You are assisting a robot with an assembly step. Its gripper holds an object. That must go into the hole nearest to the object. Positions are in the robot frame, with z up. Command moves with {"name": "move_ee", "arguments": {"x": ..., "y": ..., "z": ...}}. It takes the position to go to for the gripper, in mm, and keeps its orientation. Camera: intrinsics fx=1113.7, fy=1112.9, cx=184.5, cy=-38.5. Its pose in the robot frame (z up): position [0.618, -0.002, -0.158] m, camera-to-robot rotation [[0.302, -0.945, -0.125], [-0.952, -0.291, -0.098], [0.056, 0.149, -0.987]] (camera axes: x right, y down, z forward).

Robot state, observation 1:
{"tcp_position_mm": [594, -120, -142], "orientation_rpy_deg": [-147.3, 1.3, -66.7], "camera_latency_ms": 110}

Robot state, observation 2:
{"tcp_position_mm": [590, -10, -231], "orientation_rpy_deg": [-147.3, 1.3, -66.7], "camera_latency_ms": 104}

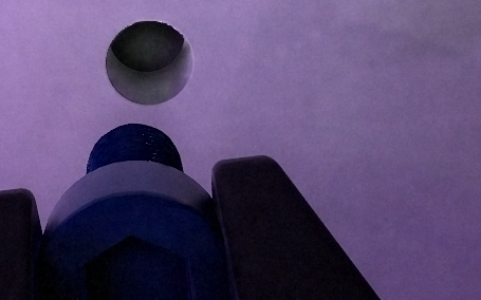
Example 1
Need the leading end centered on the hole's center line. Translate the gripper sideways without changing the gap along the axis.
{"name": "move_ee", "arguments": {"x": 594, "y": -11, "z": -231}}
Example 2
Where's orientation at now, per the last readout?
[-147.3, 1.3, -66.7]
